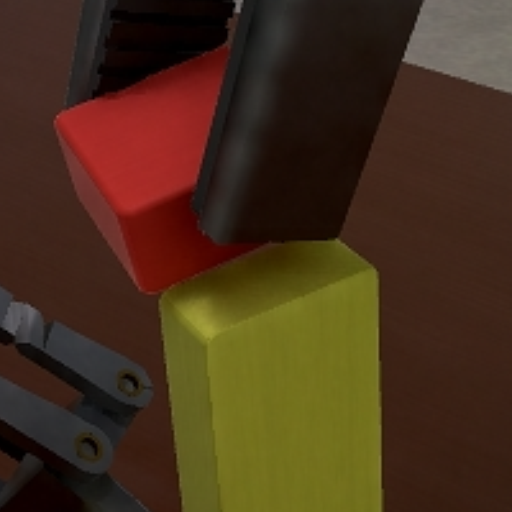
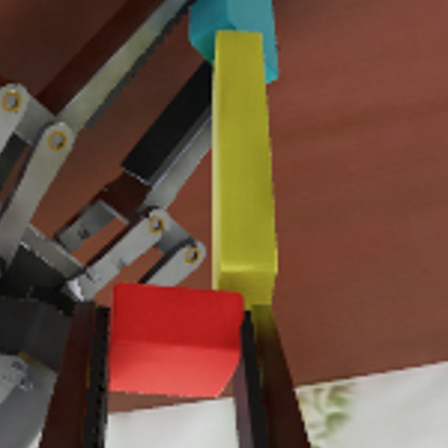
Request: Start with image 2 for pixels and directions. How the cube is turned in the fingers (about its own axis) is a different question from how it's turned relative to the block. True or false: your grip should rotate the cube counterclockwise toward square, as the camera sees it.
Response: True
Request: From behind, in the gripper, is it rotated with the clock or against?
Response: with
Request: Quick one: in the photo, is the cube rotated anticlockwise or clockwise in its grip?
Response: It's rotated clockwise in its grip.
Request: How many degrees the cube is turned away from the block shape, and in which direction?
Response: 8° clockwise
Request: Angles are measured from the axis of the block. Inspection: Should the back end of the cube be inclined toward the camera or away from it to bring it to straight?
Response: The back end should be inclined 9° toward the camera.
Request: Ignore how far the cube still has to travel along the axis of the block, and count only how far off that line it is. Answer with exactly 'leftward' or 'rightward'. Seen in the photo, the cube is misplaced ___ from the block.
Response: leftward
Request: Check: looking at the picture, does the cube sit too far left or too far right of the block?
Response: Too far left
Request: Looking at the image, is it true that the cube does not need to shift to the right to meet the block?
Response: No
